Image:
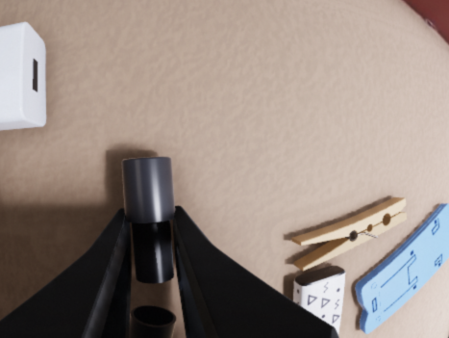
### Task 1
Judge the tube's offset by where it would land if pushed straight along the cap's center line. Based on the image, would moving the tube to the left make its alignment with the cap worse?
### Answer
Yes
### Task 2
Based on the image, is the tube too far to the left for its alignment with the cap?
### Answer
Yes
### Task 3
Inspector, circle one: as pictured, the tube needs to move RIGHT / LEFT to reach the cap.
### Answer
Right
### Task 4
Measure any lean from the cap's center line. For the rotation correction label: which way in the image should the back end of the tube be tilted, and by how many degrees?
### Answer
Right, 13°
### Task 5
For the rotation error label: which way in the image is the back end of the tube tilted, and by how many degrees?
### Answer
Left, 13°
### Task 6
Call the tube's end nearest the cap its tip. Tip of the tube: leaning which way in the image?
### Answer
Right
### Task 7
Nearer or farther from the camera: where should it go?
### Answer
farther
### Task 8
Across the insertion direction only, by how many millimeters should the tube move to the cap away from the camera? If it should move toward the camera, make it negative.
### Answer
+3 mm
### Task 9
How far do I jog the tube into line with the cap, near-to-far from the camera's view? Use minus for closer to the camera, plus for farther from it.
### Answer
+3 mm
